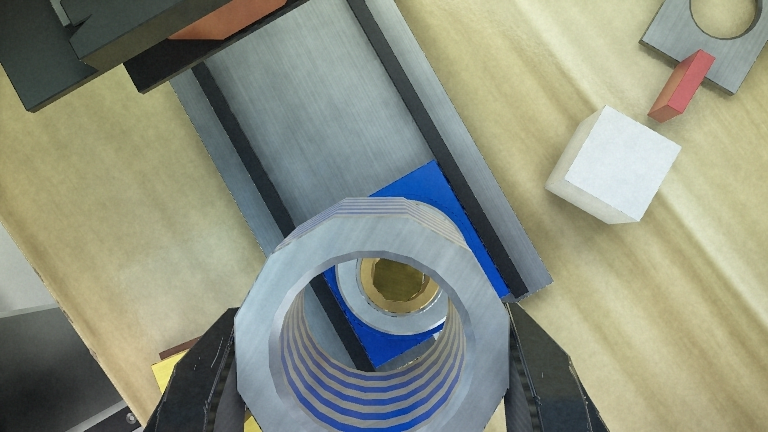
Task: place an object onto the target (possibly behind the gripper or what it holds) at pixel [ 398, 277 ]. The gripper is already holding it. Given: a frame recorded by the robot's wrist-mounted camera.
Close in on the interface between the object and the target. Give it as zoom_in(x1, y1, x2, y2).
zoom_in(190, 130, 480, 420)
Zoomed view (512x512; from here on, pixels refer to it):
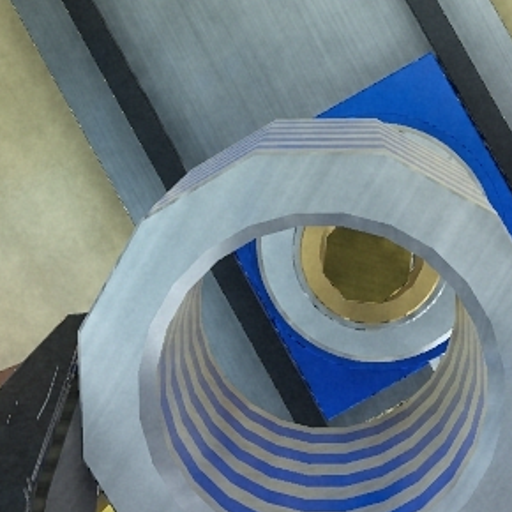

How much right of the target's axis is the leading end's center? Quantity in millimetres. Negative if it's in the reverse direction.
-4.9

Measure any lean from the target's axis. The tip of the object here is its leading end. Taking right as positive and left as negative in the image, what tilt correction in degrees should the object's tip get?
1.8°

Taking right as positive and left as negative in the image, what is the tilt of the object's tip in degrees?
-1.8°

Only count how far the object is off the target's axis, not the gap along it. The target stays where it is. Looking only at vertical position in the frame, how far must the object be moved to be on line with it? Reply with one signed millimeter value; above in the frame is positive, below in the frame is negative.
+5.0 mm

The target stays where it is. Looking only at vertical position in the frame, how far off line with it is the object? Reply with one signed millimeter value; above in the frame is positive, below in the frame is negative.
-5.0 mm

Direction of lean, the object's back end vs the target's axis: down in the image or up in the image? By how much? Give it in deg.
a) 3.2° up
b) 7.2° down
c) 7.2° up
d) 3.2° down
b
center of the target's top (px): (367, 259)
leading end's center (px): (328, 301)
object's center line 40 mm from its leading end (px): (322, 383)
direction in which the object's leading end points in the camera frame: [0.00, -0.09, 1.00]

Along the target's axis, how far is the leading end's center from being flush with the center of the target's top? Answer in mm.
Hard to tell when looking along the axis: probably 3 to 22 mm. A side view would settle it.
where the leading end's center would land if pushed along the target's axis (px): (330, 298)
